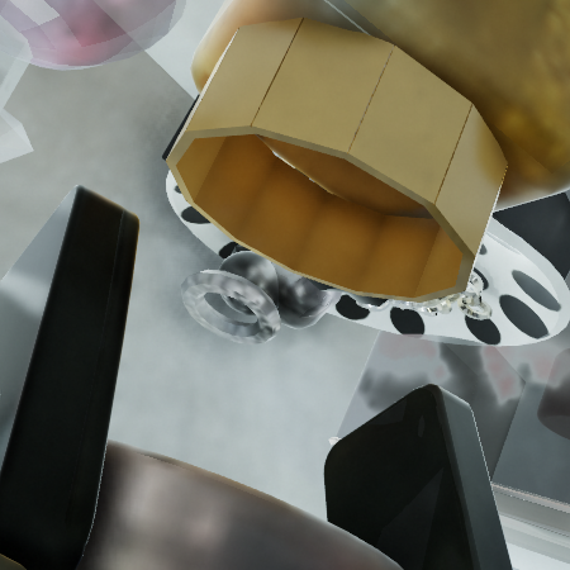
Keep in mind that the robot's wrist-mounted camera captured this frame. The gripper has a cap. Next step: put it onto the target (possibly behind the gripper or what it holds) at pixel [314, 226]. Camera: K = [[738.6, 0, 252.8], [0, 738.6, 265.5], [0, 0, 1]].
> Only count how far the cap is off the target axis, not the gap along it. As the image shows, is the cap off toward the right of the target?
Yes

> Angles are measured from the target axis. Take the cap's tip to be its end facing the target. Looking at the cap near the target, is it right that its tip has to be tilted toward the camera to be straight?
Yes

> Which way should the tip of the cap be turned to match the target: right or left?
Right
